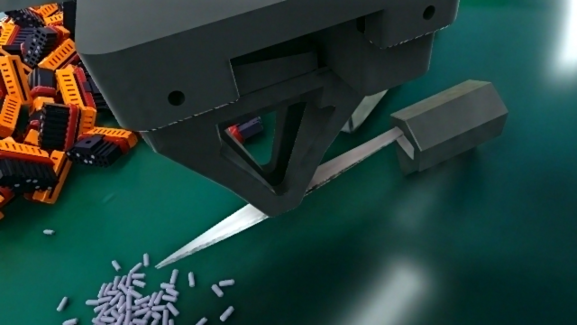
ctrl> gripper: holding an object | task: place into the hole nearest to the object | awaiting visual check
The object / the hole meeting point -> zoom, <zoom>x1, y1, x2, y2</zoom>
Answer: <zoom>350, 80, 450, 180</zoom>
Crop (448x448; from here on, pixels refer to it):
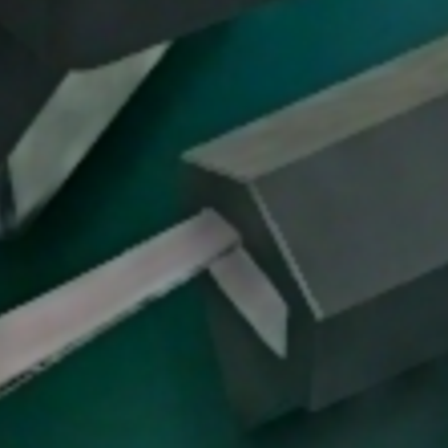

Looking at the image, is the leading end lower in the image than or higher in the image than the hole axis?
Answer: higher

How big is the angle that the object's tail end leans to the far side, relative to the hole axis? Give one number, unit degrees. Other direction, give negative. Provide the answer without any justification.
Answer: -2

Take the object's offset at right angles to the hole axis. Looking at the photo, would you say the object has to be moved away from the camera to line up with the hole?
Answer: Yes

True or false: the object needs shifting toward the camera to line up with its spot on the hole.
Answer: False

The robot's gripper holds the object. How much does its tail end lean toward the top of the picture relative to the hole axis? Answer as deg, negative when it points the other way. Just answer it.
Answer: -5

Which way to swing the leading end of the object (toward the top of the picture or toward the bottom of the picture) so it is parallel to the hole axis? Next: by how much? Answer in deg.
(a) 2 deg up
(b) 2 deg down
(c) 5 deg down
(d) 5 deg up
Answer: c

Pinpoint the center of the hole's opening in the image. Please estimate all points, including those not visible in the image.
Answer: (243, 282)

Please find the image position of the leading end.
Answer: (226, 226)

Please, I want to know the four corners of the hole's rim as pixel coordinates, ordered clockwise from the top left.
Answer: (208, 212), (281, 299), (278, 353), (207, 266)

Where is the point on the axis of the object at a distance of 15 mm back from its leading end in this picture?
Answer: (99, 298)

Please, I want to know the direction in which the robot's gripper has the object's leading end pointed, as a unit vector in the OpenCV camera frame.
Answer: [0.87, -0.48, 0.08]

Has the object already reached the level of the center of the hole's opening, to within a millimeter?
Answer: yes

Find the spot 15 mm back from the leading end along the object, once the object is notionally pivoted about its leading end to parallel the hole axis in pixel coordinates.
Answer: (91, 287)

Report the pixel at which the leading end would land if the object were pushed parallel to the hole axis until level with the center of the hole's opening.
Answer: (229, 225)
